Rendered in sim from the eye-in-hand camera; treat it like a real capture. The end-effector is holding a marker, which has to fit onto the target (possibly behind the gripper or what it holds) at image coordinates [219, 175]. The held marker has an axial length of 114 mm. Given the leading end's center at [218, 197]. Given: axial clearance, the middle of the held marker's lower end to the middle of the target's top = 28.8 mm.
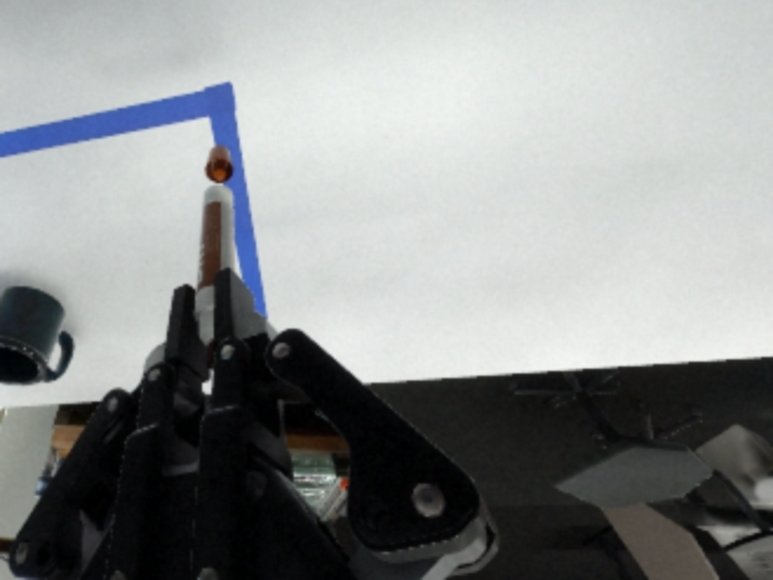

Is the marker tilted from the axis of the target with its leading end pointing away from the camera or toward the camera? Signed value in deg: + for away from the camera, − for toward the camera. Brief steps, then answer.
If it were straight, the marker would be seen about 34° from end-on
It's seen about 33° from end-on
Its back end leans 34 - 33 = 1° toward the camera, so its leading end points away from the camera
Answer: 1
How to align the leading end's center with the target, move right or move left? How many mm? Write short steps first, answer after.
Leading end at [218, 197], target at [219, 175]
Gap along the axis ≈ 28.8 mm
Pushed straight on, it lands at [218, 172]
Its miss has a component of 0.4 px left
Scale that way ≈ 1.53 px/mm
Offset = 0.4 / 1.53 = 0.3 mm
Answer: right, 0.3 mm
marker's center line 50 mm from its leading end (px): [216, 252]
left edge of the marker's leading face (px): [203, 196]
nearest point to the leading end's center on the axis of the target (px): [218, 199]
